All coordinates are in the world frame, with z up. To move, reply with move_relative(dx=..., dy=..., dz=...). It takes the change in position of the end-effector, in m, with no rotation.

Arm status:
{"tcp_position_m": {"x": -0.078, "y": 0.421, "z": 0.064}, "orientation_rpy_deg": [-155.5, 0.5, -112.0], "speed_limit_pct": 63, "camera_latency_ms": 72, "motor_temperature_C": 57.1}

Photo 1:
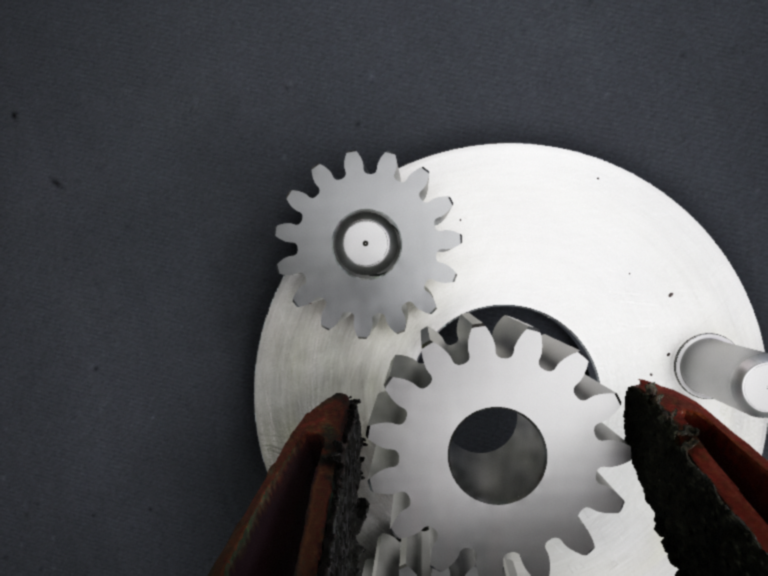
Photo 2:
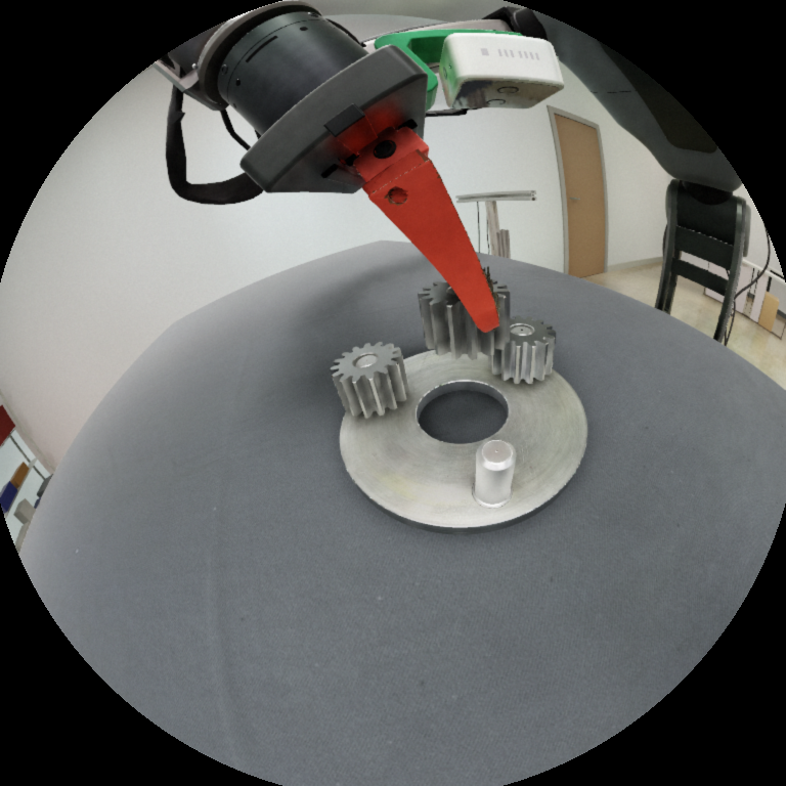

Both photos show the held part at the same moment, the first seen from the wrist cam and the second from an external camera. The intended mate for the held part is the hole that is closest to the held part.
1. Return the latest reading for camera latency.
72 ms

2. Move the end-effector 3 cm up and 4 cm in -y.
move_relative(dx=0.000, dy=-0.040, dz=0.030)
